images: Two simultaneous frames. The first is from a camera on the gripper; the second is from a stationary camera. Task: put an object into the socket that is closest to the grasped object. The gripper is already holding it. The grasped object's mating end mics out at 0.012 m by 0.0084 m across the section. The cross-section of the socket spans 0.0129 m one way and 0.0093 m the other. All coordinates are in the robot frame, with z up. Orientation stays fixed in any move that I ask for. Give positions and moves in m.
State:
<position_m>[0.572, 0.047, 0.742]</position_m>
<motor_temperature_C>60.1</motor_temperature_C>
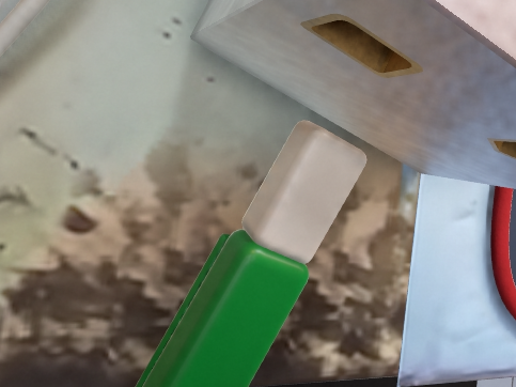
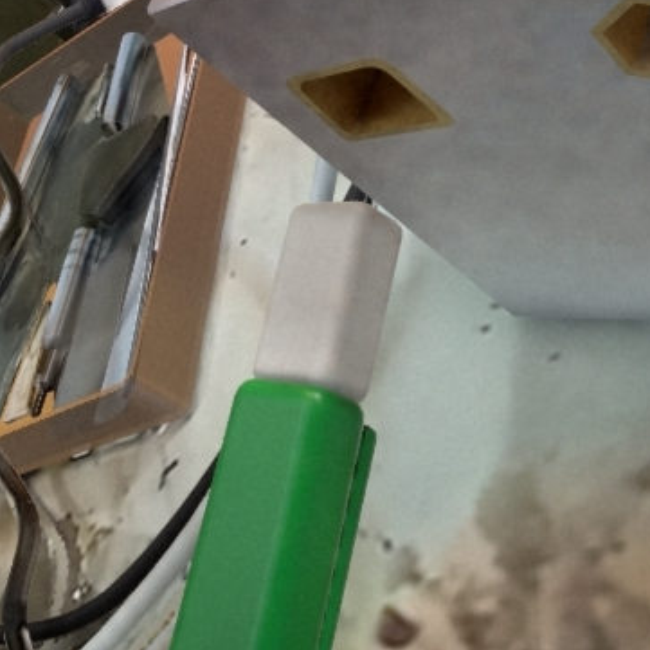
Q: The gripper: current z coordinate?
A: 0.742 m
